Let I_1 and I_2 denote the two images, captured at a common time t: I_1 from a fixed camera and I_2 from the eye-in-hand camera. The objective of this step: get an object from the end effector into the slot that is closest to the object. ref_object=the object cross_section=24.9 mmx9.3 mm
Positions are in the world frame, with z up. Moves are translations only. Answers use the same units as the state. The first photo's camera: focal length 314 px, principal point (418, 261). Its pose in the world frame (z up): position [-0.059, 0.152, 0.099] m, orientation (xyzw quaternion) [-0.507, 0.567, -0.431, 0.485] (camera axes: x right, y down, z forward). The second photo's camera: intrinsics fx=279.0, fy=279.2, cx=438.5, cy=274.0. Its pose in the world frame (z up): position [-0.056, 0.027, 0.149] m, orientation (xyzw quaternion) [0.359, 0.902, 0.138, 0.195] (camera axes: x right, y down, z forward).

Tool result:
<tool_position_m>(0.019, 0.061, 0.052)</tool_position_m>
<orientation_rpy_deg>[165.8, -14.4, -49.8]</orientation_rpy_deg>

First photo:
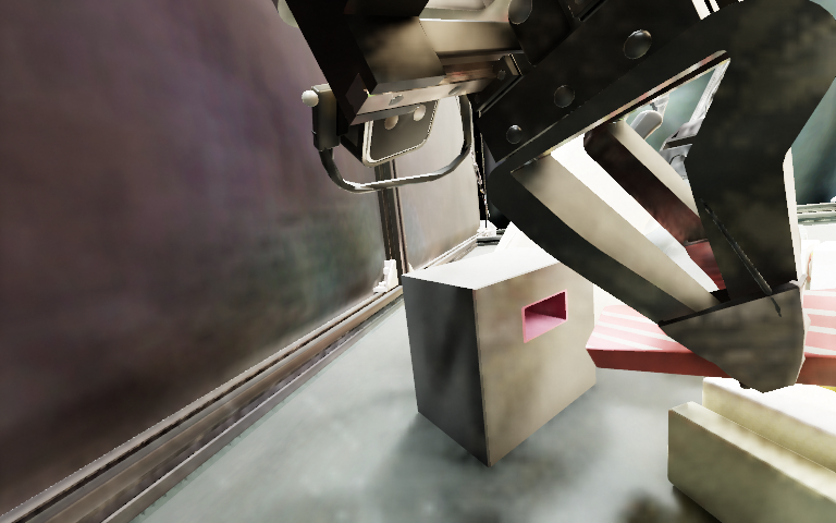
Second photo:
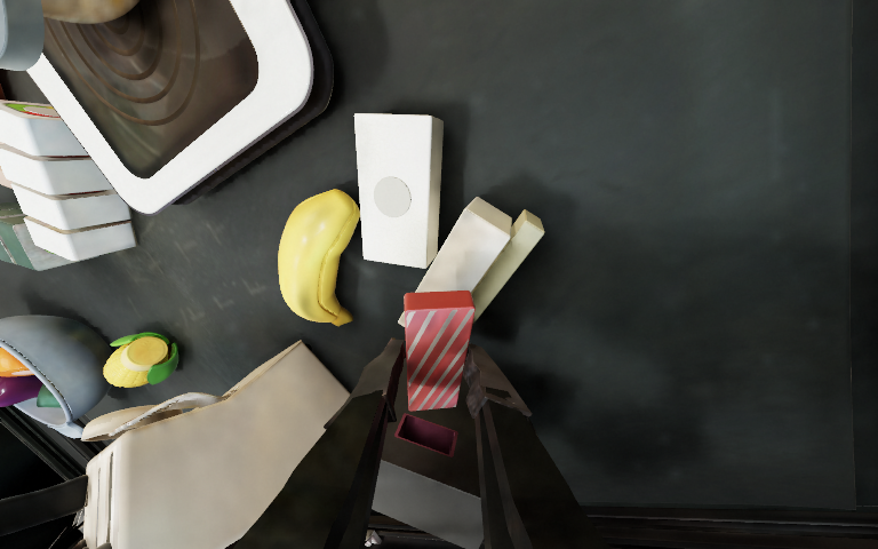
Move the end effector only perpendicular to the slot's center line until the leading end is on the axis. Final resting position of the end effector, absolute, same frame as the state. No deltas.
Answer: (0.018, 0.062, 0.056)
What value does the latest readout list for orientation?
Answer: [165.8, -14.4, -49.8]
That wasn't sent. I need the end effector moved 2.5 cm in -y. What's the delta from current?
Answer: (0.000, -0.025, 0.000)
